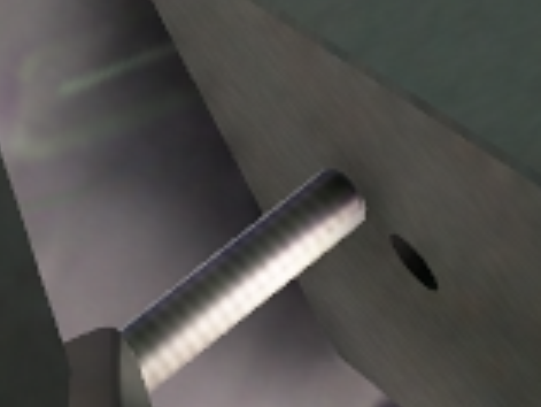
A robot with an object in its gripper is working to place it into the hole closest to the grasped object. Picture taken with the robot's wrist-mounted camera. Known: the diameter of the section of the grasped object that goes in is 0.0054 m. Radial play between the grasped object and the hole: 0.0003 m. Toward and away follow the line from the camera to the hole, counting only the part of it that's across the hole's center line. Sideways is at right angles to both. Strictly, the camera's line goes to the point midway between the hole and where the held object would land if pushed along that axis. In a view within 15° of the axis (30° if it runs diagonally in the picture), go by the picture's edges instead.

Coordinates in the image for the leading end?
(350, 189)
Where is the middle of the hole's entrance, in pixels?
(414, 262)
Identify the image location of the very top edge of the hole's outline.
(391, 233)
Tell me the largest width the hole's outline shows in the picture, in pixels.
72 px
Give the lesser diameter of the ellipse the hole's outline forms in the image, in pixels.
18 px
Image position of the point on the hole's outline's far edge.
(406, 267)
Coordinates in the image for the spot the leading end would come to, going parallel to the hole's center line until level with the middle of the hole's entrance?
(362, 179)
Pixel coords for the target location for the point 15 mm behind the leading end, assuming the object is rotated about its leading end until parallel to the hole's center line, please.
(212, 301)
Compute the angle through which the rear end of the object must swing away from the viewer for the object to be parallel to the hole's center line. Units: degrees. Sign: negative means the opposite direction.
-0.4
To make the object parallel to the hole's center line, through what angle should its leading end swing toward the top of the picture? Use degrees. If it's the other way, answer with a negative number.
0.6
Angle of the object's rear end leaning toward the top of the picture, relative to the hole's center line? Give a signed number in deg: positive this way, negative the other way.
0.6
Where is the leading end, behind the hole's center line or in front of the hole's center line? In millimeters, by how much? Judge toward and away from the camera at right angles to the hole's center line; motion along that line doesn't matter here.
In front, 4 mm
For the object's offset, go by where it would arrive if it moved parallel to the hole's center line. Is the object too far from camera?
No
